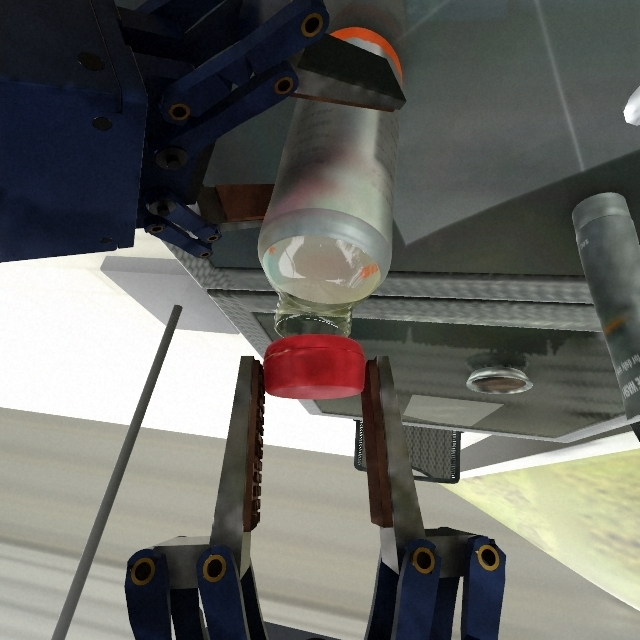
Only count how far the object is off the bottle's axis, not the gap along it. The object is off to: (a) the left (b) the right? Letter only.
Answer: b

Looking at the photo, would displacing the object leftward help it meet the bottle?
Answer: Yes

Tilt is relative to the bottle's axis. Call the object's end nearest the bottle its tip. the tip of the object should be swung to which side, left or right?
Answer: right

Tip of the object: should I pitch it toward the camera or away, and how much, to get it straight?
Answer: Away, 5°

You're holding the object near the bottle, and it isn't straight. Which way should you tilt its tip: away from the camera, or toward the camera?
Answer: away
